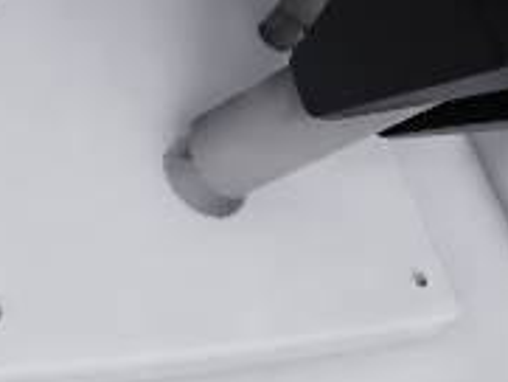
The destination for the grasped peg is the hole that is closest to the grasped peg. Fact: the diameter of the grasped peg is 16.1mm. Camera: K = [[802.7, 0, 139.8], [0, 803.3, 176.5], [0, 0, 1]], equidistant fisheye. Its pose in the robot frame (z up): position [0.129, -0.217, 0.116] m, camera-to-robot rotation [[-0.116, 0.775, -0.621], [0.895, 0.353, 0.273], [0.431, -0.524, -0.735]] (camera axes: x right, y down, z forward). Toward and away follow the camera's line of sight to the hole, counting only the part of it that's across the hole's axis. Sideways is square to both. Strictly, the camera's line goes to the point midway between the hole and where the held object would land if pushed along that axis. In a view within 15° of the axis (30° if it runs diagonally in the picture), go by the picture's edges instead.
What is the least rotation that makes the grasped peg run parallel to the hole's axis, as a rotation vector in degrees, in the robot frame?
[17, -3, 0]
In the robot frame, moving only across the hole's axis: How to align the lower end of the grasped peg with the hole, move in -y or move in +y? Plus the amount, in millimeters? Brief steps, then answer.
Move right ≈ 0.6 mm, along [0.48, 0.88, 0.00]
Move away from the camera ≈ -0.2 mm, along [-0.88, 0.48, 0.00]
y: 0.6 × 0.88 + -0.2 × 0.48 = 0.4 mm
Answer: +y, 0.4 mm
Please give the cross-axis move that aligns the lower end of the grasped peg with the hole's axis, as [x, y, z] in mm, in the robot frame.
[0.4, 0.4, 0.0]
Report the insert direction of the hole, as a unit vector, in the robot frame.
[0.00, 0.00, -1.00]
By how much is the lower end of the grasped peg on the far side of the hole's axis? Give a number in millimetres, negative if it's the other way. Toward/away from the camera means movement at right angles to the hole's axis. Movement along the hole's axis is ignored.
0.2
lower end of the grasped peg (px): (219,156)
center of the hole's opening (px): (206,175)
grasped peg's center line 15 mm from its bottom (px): (284,122)
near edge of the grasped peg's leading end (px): (200,178)
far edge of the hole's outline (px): (228,151)
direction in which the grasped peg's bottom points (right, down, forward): [-0.66, 0.36, 0.66]
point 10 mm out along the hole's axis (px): (234,144)
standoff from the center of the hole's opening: 5.4 mm
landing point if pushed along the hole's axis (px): (204,172)
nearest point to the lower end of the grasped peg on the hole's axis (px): (221,159)
